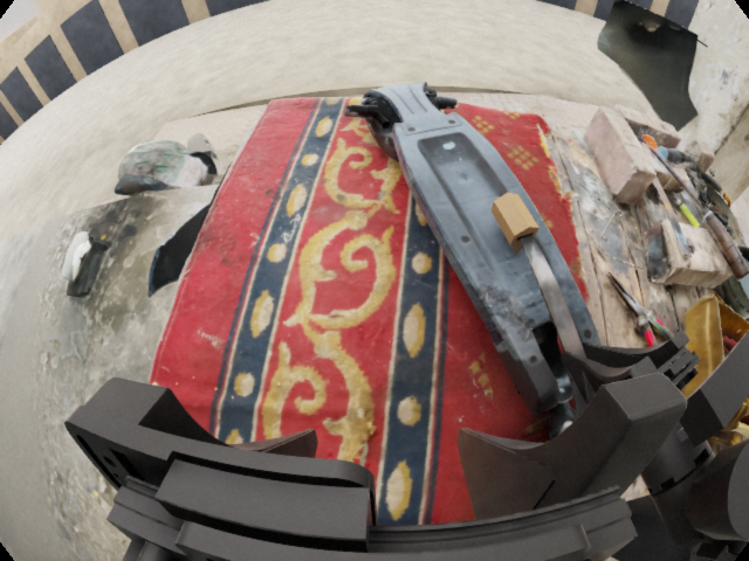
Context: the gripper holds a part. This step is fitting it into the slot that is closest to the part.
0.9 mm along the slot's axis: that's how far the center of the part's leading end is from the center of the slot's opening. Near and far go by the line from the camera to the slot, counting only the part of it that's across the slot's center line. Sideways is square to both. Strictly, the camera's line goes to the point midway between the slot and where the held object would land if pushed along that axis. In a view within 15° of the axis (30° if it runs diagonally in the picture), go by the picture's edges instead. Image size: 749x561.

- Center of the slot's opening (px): (524, 236)
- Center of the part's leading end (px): (525, 237)
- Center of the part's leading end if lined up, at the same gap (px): (525, 237)
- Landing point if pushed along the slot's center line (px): (525, 236)

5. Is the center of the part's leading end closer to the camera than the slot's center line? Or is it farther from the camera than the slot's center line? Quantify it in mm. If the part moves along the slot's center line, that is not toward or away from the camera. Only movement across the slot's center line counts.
Hard to tell from this view: somewhere between 7 mm closer and 7 mm farther. A closer look or another angle would help.

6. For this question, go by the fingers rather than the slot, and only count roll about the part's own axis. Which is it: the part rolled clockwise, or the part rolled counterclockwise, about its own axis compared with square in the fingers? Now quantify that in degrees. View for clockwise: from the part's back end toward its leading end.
Hard to tell from this view: somewhere between 18 degrees clockwise and 14 degrees counterclockwise. I'd look again from closer, or from another side.

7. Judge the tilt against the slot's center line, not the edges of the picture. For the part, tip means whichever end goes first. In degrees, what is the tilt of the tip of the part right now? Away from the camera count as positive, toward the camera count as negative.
-5°

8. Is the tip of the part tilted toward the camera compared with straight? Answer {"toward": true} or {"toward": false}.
{"toward": true}

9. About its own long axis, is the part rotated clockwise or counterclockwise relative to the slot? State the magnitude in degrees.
Hard to tell from this view: probably between 24 degrees clockwise and 8 degrees counterclockwise. I'd look again from closer, or from another side.

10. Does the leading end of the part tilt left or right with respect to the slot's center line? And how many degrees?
4 degrees right

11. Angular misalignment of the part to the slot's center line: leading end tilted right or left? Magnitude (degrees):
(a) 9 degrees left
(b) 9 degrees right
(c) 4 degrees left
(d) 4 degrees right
d
